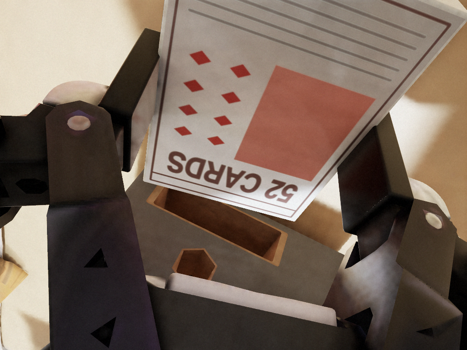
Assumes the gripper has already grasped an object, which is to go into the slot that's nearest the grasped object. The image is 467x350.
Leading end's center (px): (224, 185)
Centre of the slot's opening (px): (219, 218)
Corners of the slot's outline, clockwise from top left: (170, 178), (281, 232), (272, 262), (152, 203)
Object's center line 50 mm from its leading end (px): (266, 93)
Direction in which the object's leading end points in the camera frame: [-0.28, 0.60, 0.75]
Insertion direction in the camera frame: [-0.27, 0.61, 0.74]
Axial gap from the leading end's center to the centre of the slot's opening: 32.1 mm
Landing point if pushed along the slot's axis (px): (208, 223)
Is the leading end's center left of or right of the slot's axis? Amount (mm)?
Left, 4.1 mm
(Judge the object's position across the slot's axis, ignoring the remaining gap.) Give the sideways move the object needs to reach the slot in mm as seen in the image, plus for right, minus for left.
+4.1 mm
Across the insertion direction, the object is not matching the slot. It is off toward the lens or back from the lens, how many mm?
Toward the lens, 5.5 mm.
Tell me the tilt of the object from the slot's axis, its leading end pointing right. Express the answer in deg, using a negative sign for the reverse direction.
-0.8
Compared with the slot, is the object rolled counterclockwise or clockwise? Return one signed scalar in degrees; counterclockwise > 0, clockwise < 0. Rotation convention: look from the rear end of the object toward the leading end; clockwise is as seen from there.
14.3
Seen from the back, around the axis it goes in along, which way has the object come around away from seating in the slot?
Counterclockwise
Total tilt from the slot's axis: 0.9 degrees
